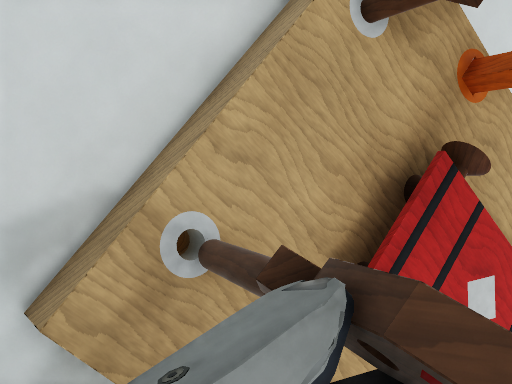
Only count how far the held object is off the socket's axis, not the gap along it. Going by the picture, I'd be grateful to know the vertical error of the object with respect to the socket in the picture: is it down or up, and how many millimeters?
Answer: Down, 1.4 mm

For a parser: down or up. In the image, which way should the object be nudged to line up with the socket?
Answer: up

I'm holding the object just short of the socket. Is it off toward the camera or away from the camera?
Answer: It's off away from the camera.

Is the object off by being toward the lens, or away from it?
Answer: Away from the lens, 6.4 mm.

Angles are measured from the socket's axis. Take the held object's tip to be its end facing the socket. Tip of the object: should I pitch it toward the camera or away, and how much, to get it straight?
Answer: Toward, 10.4°

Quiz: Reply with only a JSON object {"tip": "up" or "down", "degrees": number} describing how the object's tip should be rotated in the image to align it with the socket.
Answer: {"tip": "down", "degrees": 2.9}

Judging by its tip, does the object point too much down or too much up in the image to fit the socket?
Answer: up
